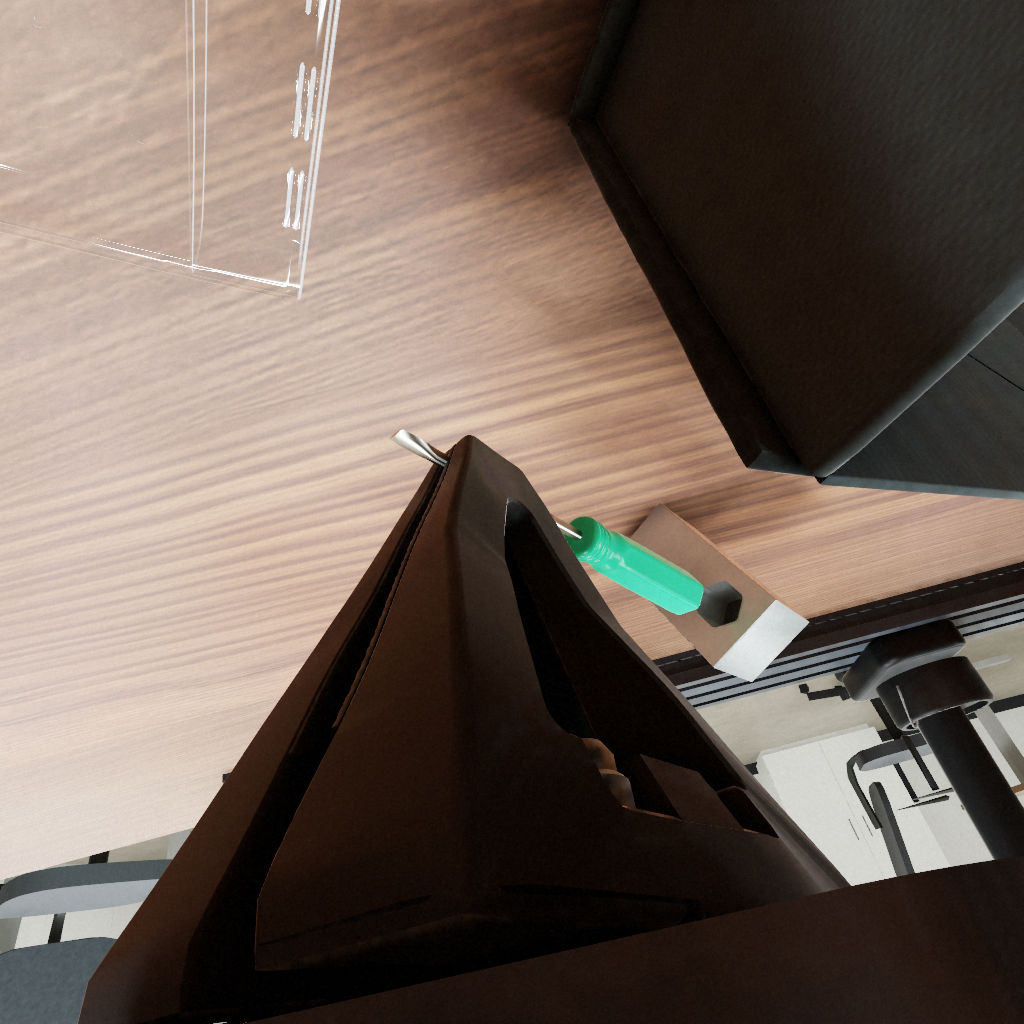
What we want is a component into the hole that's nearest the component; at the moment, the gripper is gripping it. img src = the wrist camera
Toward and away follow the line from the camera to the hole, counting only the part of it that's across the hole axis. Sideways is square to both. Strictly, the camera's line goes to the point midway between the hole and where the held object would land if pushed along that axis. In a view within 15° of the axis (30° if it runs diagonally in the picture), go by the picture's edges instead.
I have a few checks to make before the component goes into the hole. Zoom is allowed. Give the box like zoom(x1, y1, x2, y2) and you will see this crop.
zoom(580, 520, 780, 720)
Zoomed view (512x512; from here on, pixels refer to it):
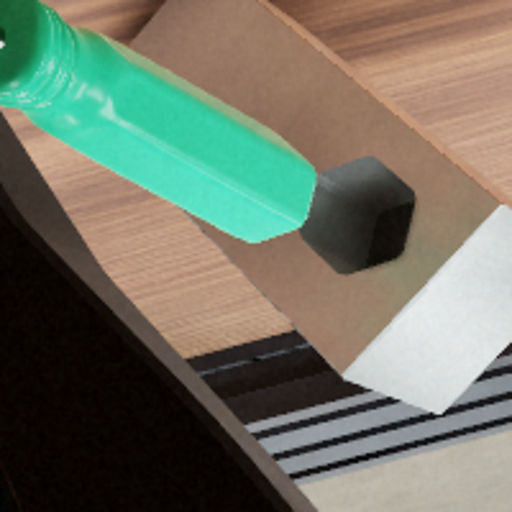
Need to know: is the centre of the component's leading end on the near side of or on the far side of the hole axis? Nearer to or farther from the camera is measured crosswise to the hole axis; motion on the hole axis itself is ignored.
near side
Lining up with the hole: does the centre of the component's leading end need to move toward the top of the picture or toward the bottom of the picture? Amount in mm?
up, 2 mm
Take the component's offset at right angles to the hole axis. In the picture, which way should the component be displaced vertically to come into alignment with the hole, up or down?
Up
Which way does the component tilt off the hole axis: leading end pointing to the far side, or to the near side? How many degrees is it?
0°
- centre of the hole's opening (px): [356, 214]
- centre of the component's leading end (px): [275, 195]
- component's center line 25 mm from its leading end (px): [156, 129]
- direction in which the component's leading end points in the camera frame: [0.65, 0.35, 0.68]
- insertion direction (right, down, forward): [0.65, 0.34, 0.68]
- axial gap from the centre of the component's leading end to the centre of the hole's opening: 21 mm
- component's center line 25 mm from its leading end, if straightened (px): [156, 131]
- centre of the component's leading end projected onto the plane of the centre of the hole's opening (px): [359, 239]
